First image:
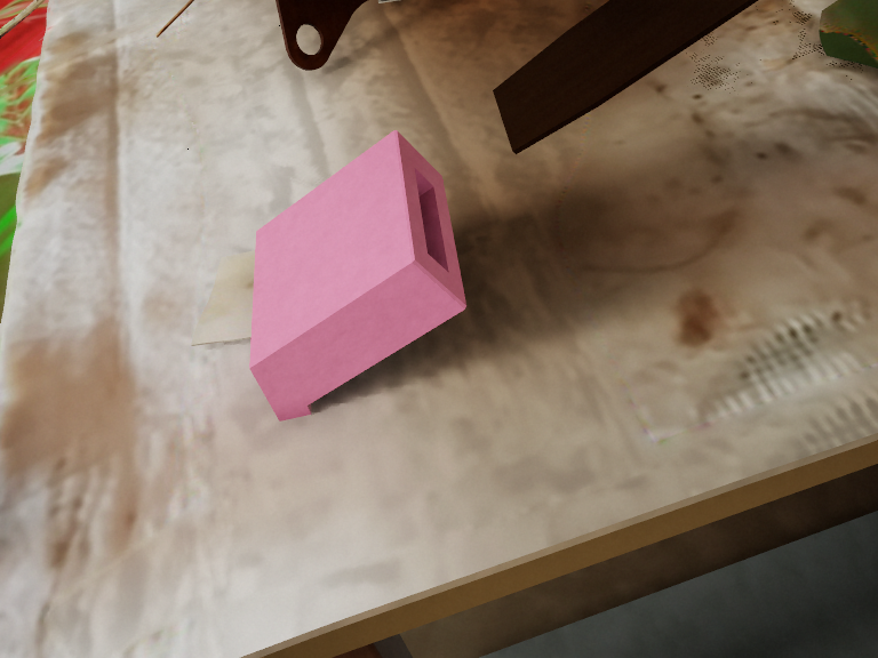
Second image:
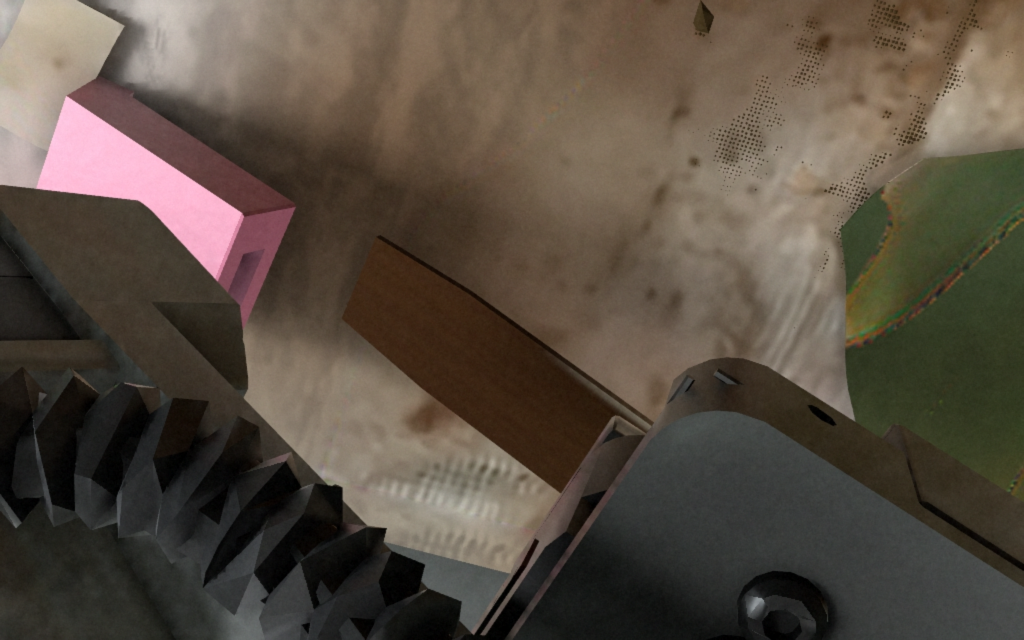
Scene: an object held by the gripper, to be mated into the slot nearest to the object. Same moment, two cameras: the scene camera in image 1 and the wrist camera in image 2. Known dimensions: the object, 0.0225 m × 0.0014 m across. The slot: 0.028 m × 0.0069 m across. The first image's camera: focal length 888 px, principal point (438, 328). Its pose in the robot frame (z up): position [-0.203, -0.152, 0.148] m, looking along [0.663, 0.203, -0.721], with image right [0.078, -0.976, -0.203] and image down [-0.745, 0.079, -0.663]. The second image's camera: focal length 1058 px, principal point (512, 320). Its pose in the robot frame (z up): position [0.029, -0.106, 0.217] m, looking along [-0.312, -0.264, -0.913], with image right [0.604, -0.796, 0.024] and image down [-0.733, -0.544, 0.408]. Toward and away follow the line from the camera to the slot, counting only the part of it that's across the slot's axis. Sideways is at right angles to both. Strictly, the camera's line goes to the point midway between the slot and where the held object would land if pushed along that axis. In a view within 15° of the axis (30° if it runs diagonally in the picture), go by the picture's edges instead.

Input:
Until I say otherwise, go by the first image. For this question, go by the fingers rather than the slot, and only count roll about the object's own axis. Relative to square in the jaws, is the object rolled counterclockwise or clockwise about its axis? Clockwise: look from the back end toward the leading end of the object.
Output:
counterclockwise
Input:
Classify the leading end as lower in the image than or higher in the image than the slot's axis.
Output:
higher
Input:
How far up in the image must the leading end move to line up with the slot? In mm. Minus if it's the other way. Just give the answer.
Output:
-7.9
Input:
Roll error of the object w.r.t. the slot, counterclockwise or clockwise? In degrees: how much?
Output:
counterclockwise, 10°
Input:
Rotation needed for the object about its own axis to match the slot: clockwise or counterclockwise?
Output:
clockwise
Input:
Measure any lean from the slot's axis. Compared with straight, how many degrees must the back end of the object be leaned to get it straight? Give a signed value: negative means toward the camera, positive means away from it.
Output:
+3°
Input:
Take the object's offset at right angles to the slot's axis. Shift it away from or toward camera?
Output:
Toward
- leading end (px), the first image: (504, 121)
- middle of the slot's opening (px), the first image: (430, 217)
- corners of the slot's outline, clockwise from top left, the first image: (414, 167), (433, 186), (448, 272), (427, 253)
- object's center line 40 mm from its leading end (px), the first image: (669, 7)
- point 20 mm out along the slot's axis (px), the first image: (511, 164)
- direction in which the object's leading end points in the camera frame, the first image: [-0.78, 0.46, 0.42]
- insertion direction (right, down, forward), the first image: [-0.79, 0.48, 0.38]
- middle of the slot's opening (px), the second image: (228, 313)
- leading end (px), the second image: (360, 277)
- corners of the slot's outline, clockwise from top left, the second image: (243, 253), (265, 248), (214, 368), (192, 377)
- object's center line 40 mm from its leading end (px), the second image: (535, 406)
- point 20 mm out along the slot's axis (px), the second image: (310, 370)
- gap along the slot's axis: 19.6 mm
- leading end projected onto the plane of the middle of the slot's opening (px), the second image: (277, 222)
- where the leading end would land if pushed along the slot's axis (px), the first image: (431, 171)
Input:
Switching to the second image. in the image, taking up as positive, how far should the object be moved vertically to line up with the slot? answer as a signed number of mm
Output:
-19.2 mm
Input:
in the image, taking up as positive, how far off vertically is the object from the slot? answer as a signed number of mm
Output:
+19.2 mm
